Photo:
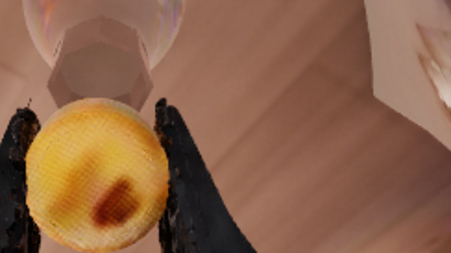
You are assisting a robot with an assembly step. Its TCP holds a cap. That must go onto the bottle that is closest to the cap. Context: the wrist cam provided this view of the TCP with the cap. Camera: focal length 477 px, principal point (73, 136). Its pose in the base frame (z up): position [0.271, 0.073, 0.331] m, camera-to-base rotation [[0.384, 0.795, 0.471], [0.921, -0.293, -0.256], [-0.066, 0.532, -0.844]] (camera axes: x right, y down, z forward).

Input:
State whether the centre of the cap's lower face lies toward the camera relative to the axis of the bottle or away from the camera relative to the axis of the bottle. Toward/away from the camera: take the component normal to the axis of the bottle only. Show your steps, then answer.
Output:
Leading end at (96, 161), bottle at (99, 86)
Gap along the axis ≈ 10.6 mm
Pushed straight on, it lands at (97, 138)
Its miss has a component of 52.0 px away from the camera
Scale that way ≈ 3.37 px/mm
Offset = 52.0 / 3.37 = 15.4 mm
Answer: away
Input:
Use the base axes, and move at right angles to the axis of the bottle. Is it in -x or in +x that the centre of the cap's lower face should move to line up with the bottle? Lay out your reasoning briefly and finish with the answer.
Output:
Move right ≈ -0.1 mm, along [0.40, 0.92, 0.00]
Move away from the camera ≈ -15.4 mm, along [0.92, -0.40, 0.00]
x: -0.1 × 0.4 + -15.4 × 0.92 = -14.2 mm
Answer: -x
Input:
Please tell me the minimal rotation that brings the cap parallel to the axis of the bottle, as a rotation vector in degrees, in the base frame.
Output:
[8, 18, 0]
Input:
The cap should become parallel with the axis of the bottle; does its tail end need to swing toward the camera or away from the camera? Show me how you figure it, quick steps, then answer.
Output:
Leading end at (96, 161)
10 mm back along its center line: (95, 173)
If it were straight, that would be at (95, 186)
The difference has a component of 11.5 px toward the camera
At about 3.47 px/mm, that's 11.5 / 3.47 = 3.3 mm
Its tail end leans asin(3.3 / 10) = 19° that way, so its leading end points away from the camera
Answer: away
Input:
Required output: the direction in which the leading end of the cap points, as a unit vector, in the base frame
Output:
[0.30, -0.13, -0.94]
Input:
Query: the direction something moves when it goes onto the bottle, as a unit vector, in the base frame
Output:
[0.00, 0.00, -1.00]
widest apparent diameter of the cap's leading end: 129 px
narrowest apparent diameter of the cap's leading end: 123 px
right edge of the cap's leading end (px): (161, 164)
